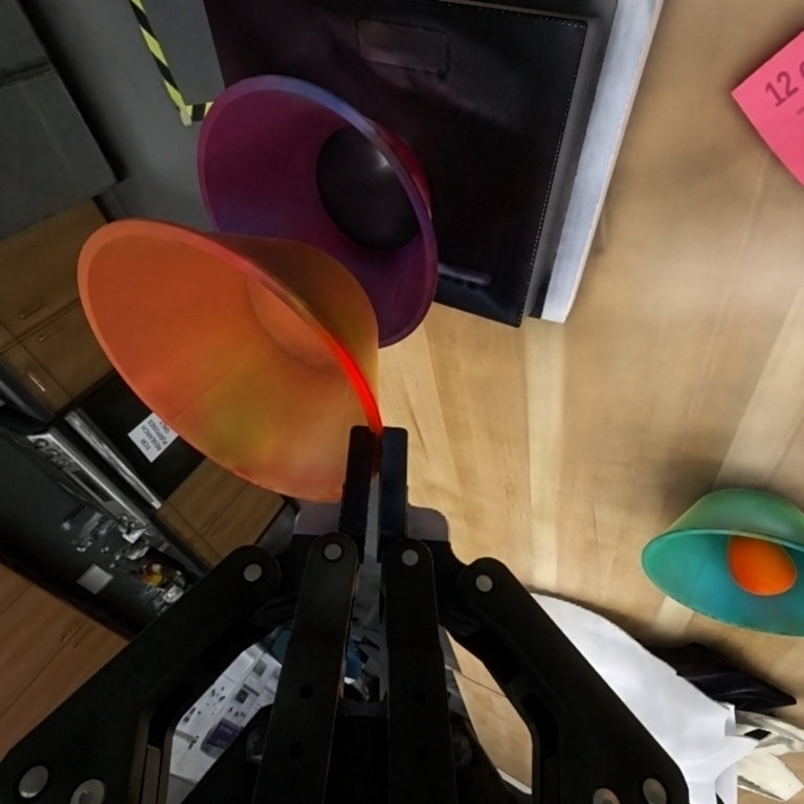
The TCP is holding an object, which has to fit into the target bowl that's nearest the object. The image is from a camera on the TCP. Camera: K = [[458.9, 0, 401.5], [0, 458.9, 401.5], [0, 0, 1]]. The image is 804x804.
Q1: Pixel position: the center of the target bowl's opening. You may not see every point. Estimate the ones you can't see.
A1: (310, 240)

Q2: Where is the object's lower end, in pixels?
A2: (312, 309)

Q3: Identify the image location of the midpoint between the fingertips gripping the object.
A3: (378, 444)

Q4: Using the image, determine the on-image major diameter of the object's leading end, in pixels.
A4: 153 px

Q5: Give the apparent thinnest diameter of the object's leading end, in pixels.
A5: 99 px

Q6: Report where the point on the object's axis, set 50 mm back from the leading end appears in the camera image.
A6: (239, 382)

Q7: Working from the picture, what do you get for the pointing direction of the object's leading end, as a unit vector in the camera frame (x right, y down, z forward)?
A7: [0.40, -0.66, 0.64]

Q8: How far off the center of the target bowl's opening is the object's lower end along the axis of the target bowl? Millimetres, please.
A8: 22.7 mm

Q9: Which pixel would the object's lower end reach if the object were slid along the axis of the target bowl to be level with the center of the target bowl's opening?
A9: (340, 281)

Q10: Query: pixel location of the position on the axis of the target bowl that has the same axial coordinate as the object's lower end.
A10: (279, 266)

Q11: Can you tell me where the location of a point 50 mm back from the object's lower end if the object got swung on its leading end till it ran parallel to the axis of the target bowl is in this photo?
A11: (236, 386)

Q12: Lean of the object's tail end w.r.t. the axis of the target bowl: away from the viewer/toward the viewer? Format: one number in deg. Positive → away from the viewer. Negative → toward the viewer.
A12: -5

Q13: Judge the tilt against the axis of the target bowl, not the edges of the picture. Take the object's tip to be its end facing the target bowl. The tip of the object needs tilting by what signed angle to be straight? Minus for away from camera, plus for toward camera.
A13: +5°
